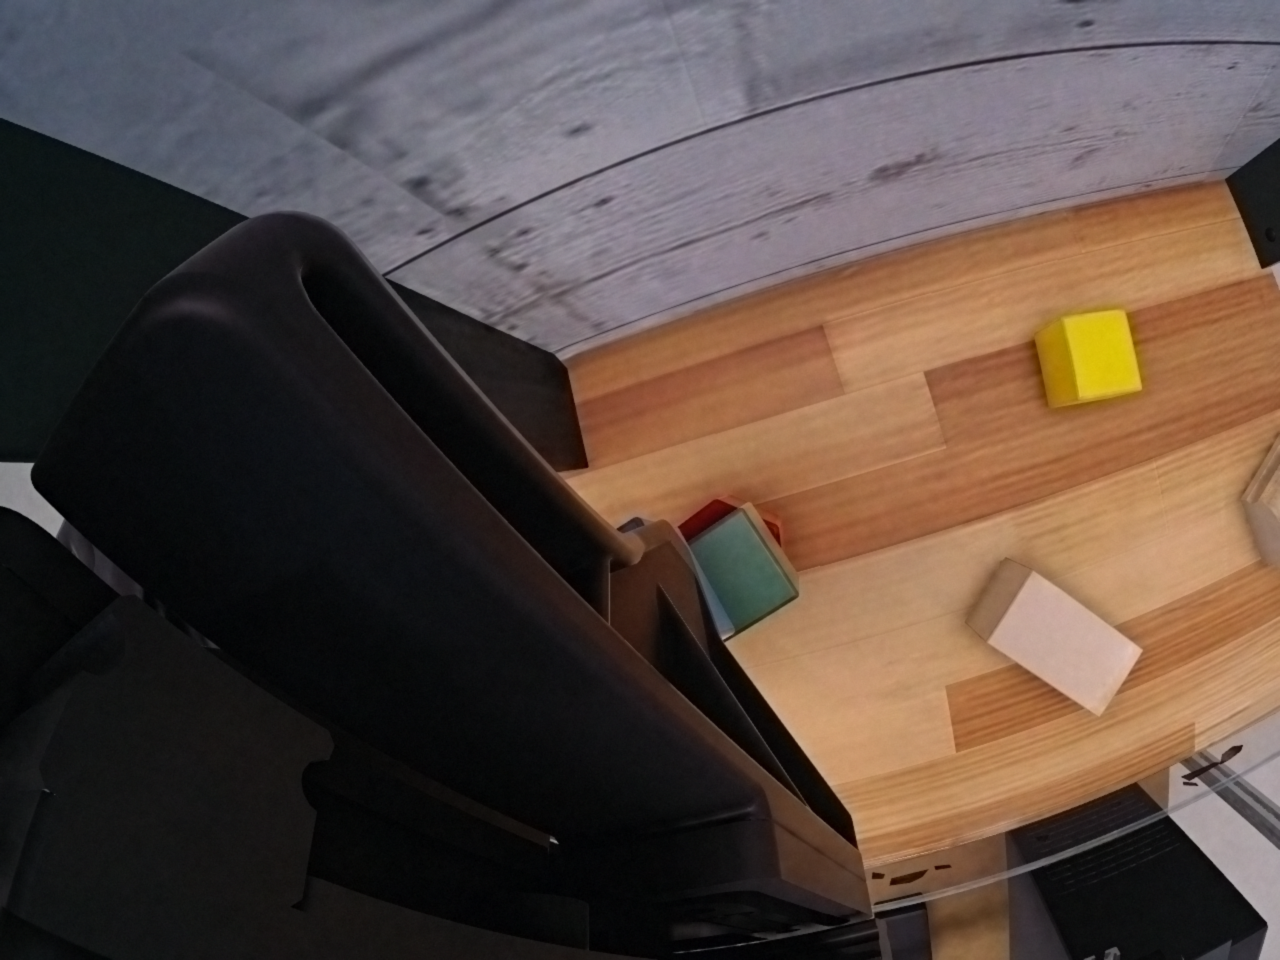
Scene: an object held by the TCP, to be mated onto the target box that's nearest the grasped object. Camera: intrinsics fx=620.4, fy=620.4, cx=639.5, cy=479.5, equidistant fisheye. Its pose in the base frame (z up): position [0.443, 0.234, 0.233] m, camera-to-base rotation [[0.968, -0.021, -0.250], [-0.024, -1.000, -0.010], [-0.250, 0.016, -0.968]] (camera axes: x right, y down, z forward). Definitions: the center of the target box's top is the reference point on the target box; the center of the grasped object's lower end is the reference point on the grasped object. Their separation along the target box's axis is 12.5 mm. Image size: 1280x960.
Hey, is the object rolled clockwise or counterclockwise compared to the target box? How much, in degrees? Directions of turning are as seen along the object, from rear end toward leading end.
1 degree clockwise
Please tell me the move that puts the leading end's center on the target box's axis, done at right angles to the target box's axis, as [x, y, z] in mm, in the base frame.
[15.2, 4.3, 0.0]
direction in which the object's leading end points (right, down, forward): [0.37, 0.15, 0.92]
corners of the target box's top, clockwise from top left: (651, 565), (741, 505), (801, 596), (709, 653)
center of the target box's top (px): (725, 581)
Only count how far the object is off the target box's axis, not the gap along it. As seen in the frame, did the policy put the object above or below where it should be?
Below
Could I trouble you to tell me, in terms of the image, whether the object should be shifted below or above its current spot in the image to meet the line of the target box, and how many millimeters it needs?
Above, 5 mm
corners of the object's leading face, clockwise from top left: (588, 581), (678, 525), (737, 631), (641, 684)
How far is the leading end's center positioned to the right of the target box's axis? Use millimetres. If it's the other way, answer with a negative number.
-15
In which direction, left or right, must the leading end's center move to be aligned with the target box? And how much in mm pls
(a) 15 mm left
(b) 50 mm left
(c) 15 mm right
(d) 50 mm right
c
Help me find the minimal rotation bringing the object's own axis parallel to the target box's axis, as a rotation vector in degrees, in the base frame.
[10, 7, 0]
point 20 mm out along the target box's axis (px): (715, 596)
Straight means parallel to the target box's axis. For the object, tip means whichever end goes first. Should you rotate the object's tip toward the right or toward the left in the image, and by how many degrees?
Toward the left, 7°
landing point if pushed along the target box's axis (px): (670, 596)
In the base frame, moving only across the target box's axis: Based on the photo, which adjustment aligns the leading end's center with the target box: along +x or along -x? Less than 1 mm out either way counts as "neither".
+x
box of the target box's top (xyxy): [651, 505, 801, 653]
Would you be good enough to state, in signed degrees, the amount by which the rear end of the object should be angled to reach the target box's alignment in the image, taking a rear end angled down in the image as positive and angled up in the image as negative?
+10°
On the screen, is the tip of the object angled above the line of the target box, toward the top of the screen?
No
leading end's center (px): (659, 605)
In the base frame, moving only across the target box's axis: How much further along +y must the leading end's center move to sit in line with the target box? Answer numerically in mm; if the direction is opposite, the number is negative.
4
